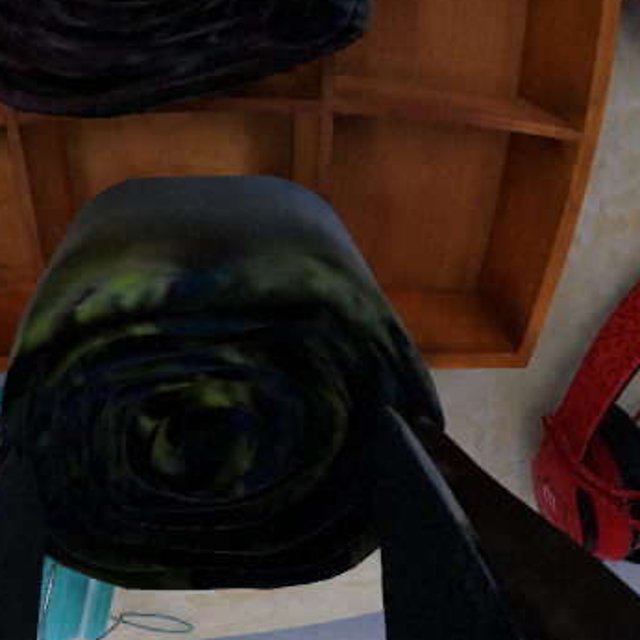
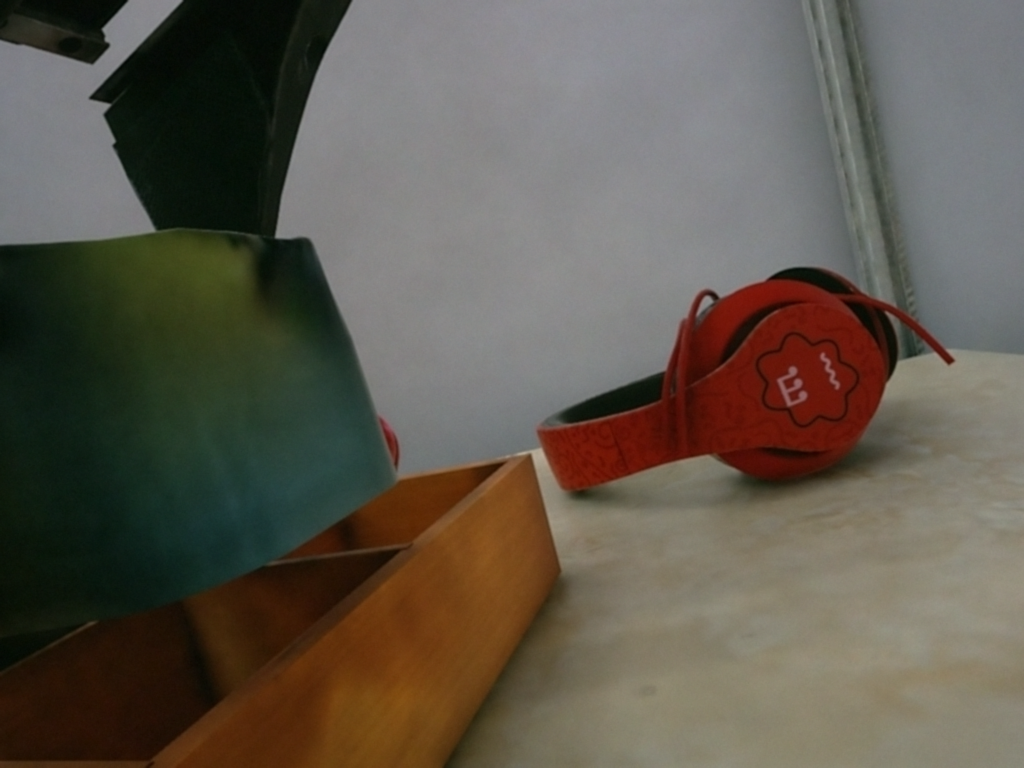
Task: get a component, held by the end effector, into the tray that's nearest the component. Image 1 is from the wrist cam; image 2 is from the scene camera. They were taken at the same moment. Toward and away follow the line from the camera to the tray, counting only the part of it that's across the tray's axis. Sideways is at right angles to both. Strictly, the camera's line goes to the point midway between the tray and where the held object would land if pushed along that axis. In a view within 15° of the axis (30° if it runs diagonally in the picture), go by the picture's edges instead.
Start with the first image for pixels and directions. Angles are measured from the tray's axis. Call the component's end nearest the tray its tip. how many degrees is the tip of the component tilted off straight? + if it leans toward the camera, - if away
-3°

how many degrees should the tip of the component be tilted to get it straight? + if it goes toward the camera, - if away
+3°

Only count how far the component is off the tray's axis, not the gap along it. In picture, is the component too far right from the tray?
Yes

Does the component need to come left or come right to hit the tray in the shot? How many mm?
Left, 11.5 mm

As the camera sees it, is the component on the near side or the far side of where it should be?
the far side

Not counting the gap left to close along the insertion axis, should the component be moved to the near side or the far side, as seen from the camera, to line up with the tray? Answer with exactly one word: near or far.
near

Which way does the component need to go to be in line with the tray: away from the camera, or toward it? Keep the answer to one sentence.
It needs to go toward the camera.
